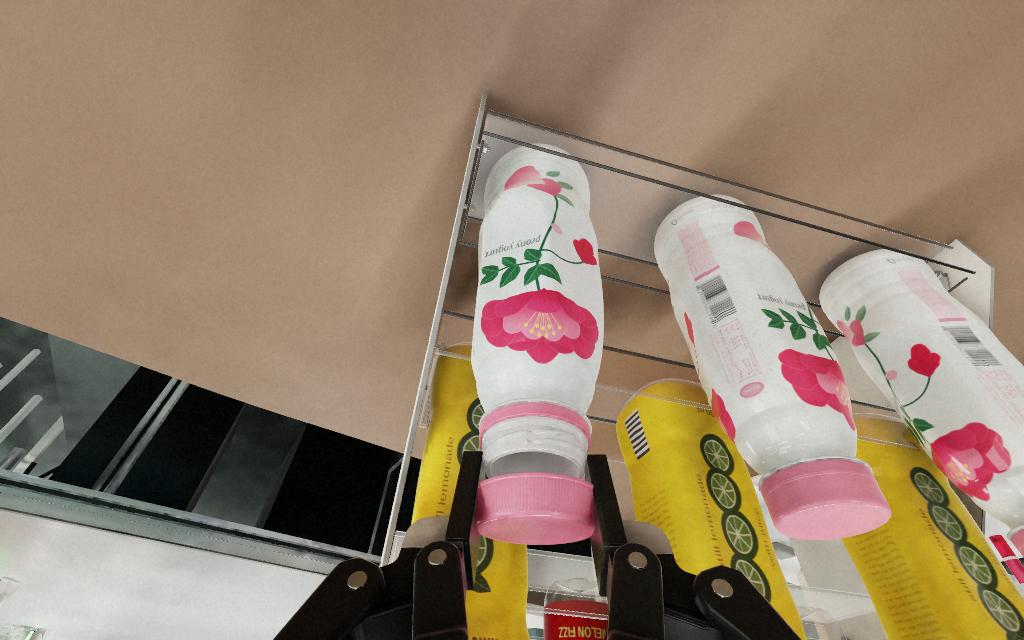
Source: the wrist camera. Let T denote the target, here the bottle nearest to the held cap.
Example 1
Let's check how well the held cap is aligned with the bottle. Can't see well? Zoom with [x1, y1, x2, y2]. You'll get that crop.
[410, 390, 630, 610]
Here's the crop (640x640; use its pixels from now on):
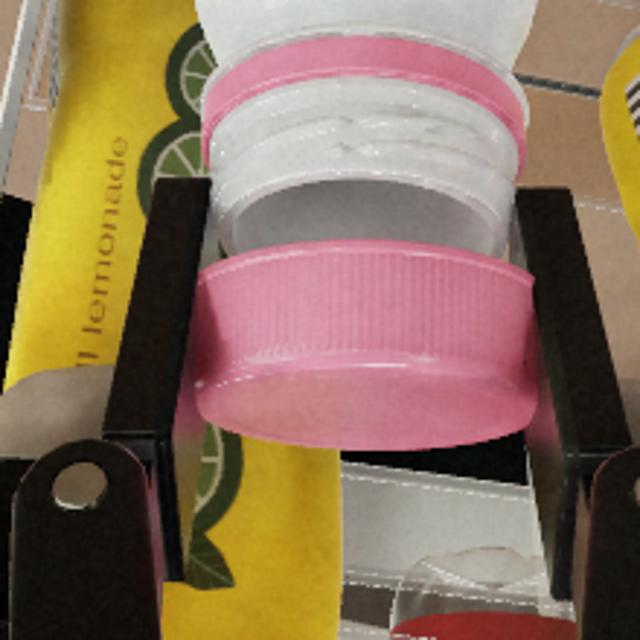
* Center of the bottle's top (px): (361, 242)
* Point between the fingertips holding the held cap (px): (364, 233)
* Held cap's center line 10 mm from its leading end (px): (365, 394)
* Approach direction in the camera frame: [0.04, -0.71, 0.70]
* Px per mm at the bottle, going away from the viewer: 3.8
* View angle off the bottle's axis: 65°
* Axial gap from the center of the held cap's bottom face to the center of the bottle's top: 7.0 mm
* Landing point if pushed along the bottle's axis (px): (365, 242)
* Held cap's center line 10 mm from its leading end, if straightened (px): (364, 391)
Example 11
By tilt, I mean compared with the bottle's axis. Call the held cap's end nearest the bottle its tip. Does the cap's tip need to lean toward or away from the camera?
It needs to lean away from the camera.
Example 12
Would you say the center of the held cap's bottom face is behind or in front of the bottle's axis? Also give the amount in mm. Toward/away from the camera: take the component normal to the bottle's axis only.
In front, 0.1 mm
